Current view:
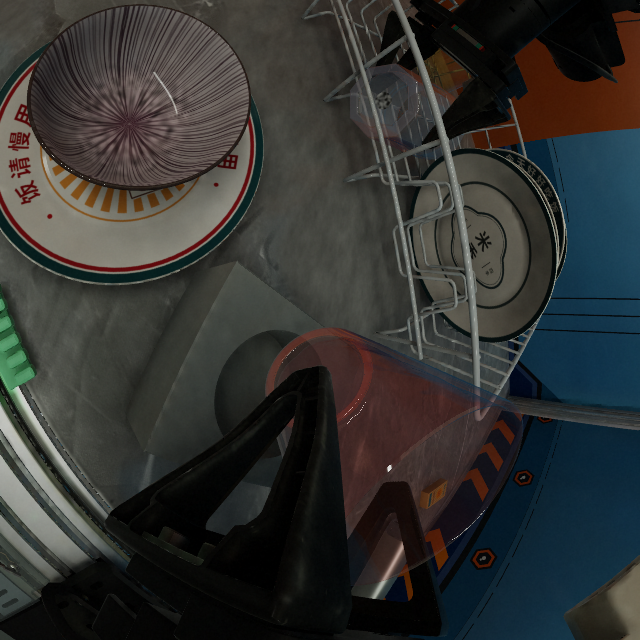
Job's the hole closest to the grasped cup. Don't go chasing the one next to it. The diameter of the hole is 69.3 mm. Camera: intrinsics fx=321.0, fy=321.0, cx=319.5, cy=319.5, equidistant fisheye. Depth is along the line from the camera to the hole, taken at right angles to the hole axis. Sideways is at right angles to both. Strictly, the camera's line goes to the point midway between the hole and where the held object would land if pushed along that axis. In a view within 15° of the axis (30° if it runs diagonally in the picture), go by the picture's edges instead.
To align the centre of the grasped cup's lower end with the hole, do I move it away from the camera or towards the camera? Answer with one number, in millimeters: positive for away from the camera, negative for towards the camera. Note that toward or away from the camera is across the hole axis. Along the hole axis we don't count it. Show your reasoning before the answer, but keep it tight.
Leading end at (321, 381), hole at (276, 396)
Gap along the axis ≈ 12.6 mm
Pushed straight in, it lands at (305, 377)
Its miss has a component of 22.5 px away from the camera
Scale that way ≈ 1.46 px/mm
Offset = 22.5 / 1.46 = 15.4 mm
Final answer: -15.4

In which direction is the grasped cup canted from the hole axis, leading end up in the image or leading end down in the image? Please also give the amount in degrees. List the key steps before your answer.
Leading end at (321, 381)
50 mm back along its center line: (370, 436)
If it were straight, that would be at (401, 401)
The difference has a component of 42.6 px down in the image
At about 2.43 px/mm, that's 42.6 / 2.43 = 17.5 mm
Its tail end leans asin(17.5 / 50) = 20° that way, so its leading end points up in the image
Final answer: up, 20°

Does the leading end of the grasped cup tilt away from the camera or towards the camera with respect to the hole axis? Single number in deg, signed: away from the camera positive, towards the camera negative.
11
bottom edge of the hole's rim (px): (256, 458)
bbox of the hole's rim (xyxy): [214, 329, 325, 458]
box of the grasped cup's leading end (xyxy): [264, 326, 371, 428]
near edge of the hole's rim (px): (218, 378)
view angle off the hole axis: 37°
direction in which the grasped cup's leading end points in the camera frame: [-0.39, -0.30, 0.87]
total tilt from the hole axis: 23°
